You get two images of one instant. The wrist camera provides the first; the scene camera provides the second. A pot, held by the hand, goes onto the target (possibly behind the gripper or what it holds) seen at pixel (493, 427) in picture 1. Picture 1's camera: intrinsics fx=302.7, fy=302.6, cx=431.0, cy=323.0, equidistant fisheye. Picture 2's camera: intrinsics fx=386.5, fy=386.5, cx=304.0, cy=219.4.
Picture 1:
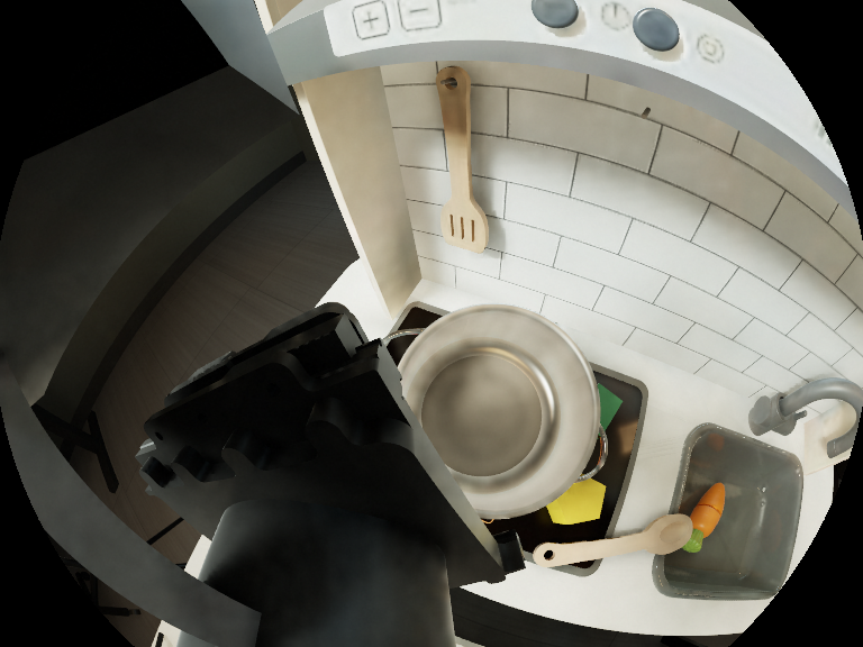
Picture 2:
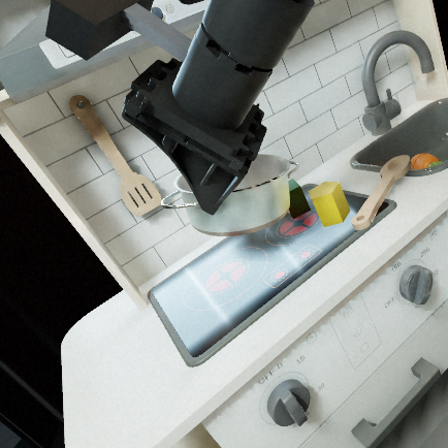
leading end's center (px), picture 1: [483, 415]
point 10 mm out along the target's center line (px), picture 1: [494, 424]
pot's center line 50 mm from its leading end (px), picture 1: [503, 407]
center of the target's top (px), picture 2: [264, 249]
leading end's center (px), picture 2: [242, 215]
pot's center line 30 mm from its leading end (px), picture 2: [236, 191]
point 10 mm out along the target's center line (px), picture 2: [261, 243]
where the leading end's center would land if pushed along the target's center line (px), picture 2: [263, 255]
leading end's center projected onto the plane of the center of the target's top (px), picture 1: [481, 433]
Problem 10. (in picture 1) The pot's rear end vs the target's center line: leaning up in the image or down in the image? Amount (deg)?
down, 13°
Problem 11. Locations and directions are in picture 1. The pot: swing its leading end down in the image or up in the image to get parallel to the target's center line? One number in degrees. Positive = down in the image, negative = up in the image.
+13
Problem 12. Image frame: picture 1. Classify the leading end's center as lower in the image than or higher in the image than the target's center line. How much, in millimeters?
lower, 5.1 mm
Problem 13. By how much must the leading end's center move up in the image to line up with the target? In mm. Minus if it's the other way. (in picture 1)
+5.1
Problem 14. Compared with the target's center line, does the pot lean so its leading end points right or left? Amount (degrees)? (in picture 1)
left, 9°
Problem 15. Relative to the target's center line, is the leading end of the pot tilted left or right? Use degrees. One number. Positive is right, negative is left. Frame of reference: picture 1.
-9
